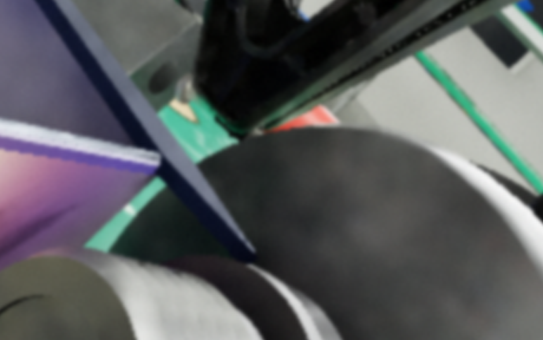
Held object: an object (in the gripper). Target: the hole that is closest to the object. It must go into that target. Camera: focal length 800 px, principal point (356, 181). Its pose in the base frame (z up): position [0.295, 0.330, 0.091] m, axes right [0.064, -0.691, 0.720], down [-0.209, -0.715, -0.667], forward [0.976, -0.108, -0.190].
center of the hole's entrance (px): (163, 77)
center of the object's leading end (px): (181, 82)
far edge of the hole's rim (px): (171, 83)
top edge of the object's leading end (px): (192, 68)
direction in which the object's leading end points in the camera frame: [-0.80, -0.57, 0.19]
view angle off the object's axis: 65 deg
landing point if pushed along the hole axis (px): (165, 70)
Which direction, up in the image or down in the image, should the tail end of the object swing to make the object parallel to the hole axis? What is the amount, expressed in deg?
down, 2 deg
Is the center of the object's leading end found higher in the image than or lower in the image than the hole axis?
higher
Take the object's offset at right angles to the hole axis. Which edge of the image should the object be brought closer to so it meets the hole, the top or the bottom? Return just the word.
bottom
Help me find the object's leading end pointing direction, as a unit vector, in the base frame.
[0.25, 0.94, -0.23]
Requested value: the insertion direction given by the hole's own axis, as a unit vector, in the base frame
[0.31, 0.93, -0.20]
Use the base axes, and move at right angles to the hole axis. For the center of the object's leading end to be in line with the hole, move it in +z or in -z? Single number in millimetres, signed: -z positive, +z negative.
1
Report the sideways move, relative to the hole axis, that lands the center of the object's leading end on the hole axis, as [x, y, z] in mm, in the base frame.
[0.6, -0.5, -1.4]
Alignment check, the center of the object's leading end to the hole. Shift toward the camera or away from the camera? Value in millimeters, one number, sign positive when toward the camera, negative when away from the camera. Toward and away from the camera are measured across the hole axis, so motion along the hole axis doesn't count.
-1
